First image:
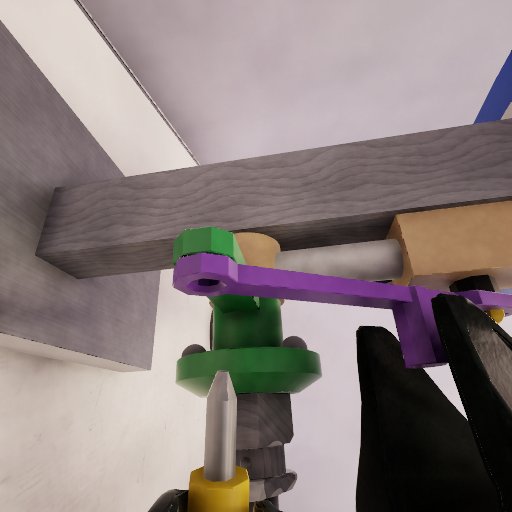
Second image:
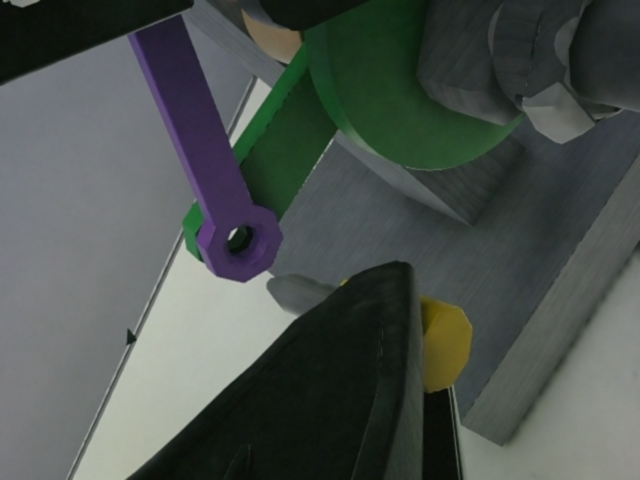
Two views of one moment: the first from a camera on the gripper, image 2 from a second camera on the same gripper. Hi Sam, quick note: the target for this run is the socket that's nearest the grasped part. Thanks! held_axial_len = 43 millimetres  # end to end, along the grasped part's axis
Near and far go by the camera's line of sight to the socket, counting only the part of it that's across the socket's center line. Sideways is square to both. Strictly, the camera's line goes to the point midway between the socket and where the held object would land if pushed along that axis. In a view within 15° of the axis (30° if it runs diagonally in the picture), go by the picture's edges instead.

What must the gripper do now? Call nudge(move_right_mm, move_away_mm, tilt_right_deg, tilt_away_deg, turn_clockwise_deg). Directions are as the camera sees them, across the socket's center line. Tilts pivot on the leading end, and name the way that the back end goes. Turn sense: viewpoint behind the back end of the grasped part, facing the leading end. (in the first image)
nudge(-4.6, 4.5, 1, -12, 0)
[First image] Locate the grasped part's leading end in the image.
x=222, y=370
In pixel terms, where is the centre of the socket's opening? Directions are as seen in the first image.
x=206, y=285
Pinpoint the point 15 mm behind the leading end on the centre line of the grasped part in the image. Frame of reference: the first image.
x=220, y=439
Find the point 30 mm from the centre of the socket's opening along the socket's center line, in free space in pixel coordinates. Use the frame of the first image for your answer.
x=203, y=401
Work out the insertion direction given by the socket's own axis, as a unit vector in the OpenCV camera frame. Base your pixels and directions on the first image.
[-0.04, -0.90, 0.43]
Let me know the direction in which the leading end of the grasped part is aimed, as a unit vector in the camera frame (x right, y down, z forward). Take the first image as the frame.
[0.01, -0.97, 0.25]
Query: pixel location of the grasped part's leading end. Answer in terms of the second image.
x=271, y=284
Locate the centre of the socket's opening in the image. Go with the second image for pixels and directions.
x=245, y=244
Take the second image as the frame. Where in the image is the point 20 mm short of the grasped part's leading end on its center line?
x=342, y=311
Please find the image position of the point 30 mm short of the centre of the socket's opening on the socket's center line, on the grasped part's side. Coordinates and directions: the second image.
x=316, y=295
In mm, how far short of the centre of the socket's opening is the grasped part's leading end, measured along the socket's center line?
24 mm
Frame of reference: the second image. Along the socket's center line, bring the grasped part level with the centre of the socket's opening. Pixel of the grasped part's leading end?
x=219, y=244
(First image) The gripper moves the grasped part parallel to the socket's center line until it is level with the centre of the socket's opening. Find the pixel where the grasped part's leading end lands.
x=223, y=280
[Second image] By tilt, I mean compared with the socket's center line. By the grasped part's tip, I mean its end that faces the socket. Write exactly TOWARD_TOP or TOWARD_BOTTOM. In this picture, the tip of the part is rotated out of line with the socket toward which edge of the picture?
TOWARD_BOTTOM
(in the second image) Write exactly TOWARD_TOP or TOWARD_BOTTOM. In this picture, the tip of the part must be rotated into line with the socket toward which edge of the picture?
TOWARD_TOP
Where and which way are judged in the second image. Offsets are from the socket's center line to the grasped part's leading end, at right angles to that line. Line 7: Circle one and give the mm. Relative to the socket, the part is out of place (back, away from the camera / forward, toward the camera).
Forward, toward the camera, 5 mm
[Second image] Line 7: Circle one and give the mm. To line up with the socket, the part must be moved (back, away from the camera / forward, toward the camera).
Back, away from the camera, 5 mm
